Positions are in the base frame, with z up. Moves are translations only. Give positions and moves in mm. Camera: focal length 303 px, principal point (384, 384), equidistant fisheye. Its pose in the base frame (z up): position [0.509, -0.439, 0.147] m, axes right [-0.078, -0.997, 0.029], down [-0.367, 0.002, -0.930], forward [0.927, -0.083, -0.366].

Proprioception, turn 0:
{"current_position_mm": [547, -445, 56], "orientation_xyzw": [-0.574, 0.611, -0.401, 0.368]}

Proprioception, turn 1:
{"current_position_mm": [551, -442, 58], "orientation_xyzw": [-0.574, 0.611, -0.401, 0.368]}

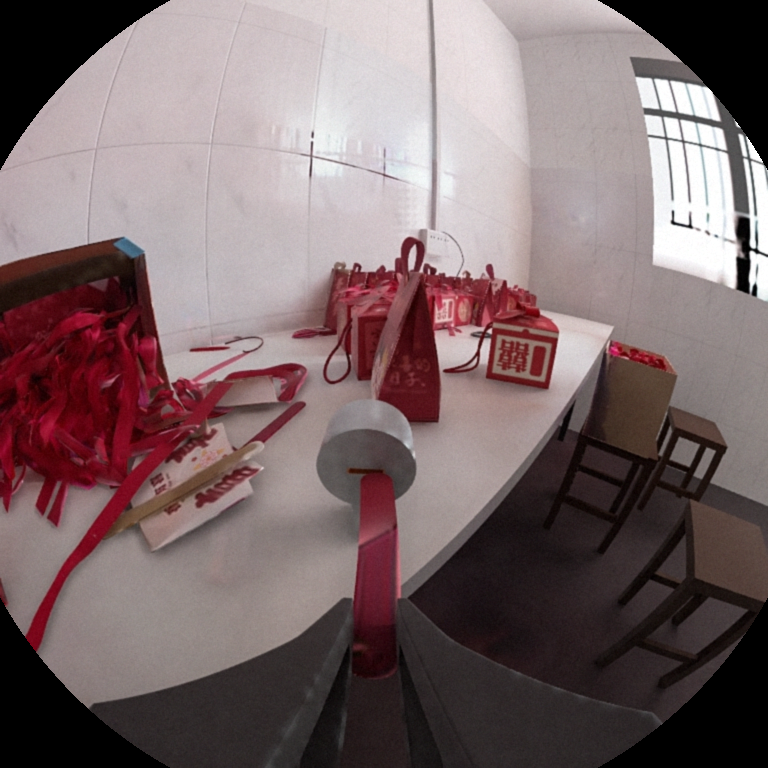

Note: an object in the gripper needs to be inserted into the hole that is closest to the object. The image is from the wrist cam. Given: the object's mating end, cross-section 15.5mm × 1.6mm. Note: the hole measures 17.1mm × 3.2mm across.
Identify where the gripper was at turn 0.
[547, -445, 56]
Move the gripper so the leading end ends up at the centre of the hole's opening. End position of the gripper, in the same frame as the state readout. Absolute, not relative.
[554, -437, 58]
